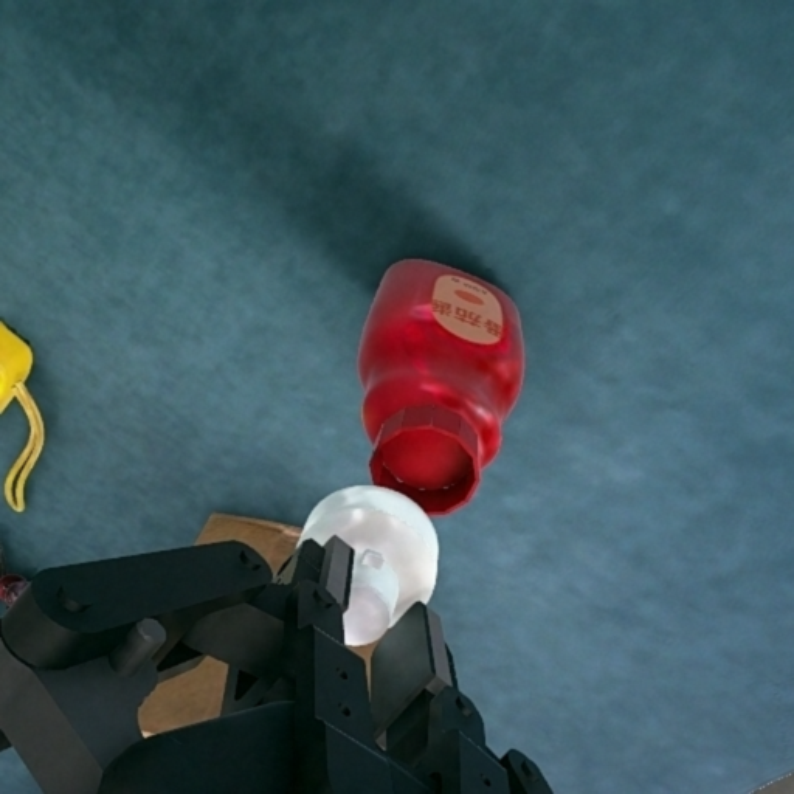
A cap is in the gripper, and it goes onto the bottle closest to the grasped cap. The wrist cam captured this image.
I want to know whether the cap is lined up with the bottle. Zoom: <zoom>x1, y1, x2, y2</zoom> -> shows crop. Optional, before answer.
<zoom>220, 340, 620, 740</zoom>
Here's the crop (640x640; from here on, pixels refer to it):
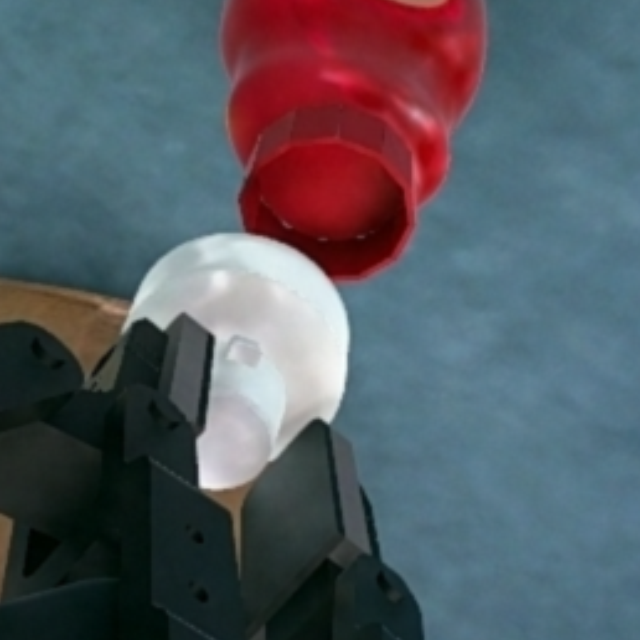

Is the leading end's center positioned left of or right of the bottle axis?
left

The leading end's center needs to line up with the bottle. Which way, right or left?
right

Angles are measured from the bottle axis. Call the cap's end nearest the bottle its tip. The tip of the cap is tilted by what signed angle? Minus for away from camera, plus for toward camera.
-7°

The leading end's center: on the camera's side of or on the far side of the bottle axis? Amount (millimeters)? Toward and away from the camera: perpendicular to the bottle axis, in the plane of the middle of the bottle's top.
far side, 15 mm
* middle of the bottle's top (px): (326, 213)
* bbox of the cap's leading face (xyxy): [133, 232, 348, 417]
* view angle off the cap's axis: 34°
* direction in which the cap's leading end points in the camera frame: [0.10, -0.36, 0.93]
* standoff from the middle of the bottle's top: 21 mm
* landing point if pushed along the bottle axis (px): (255, 261)
